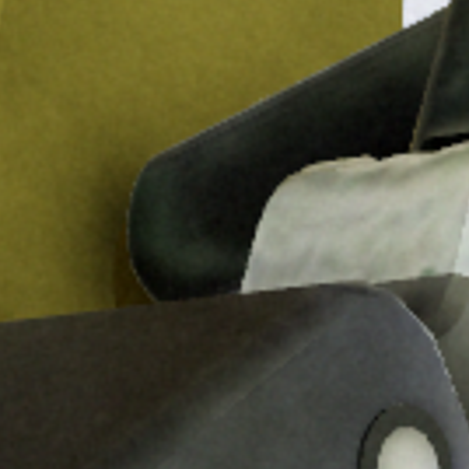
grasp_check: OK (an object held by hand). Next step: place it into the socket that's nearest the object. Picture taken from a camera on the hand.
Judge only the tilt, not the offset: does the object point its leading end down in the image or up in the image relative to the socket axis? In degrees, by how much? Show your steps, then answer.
Leading end at [162, 242]
20 mm back along its center line: [376, 134]
If it were straight, that would be at [368, 122]
The difference has a component of 15.0 px down in the image
At about 14.61 px/mm, that's 15.0 / 14.61 = 1.0 mm
Its tail end leans asin(1.0 / 20) = 3° that way, so its leading end points up in the image
Answer: up, 3°
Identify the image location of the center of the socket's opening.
[179, 297]
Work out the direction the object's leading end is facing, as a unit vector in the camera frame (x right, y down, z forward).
[-0.79, 0.43, 0.43]
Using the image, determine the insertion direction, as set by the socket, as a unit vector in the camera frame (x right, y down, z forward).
[-0.77, 0.47, 0.44]
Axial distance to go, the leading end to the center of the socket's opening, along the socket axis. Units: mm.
1.1 mm
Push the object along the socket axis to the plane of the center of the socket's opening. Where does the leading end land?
[152, 249]
